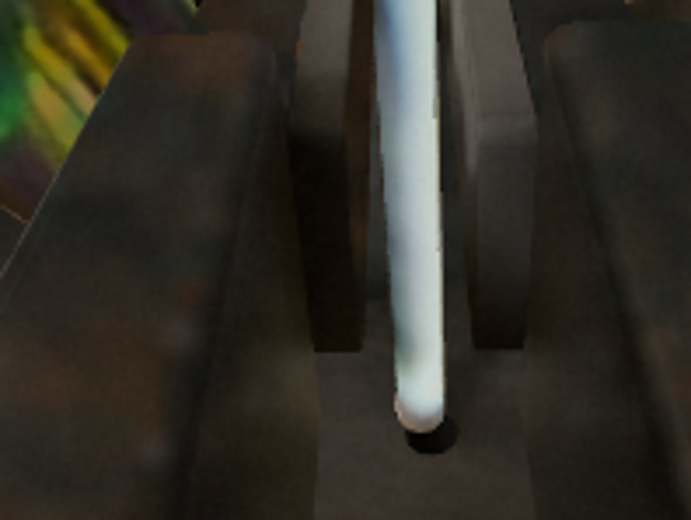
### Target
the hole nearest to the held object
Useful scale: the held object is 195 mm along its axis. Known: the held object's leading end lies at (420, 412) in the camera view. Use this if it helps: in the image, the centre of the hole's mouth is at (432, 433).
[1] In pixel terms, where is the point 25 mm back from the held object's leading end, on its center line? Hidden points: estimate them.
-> (416, 310)
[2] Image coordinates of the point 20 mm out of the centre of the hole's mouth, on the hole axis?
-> (417, 330)
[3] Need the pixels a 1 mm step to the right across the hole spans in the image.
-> 6.2
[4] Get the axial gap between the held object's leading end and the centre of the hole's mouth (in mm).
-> 2
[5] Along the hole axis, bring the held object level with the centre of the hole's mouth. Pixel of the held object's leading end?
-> (422, 420)
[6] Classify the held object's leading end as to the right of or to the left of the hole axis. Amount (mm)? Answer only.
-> 1 mm left
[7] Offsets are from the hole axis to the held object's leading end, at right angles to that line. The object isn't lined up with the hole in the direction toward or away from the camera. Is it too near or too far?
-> Too far
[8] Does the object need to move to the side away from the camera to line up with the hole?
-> No
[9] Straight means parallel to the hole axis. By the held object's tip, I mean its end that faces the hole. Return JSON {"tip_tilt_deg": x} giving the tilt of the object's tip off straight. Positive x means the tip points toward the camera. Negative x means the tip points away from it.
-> {"tip_tilt_deg": -13}
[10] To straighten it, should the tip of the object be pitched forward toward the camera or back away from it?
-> The tip should be pitched forward toward the camera.
